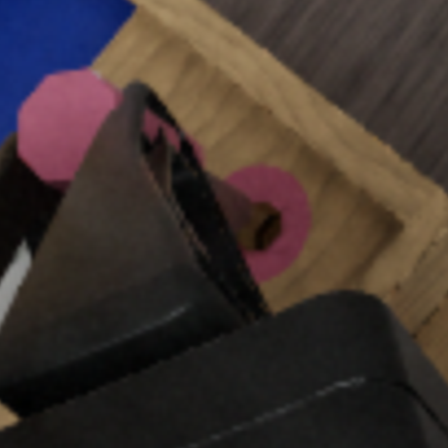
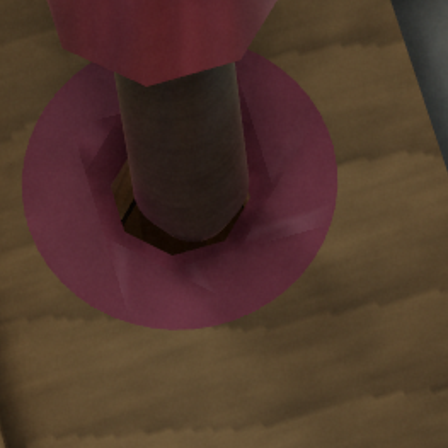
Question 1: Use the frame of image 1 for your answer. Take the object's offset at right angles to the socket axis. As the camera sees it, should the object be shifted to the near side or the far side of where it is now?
the near side
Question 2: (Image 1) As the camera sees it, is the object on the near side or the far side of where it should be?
the far side
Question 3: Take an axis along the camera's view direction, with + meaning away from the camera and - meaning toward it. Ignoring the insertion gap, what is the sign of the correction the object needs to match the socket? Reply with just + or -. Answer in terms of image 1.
-
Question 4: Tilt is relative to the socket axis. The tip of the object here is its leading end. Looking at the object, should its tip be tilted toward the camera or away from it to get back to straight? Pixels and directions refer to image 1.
toward
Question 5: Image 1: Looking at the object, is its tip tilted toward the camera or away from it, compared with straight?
away
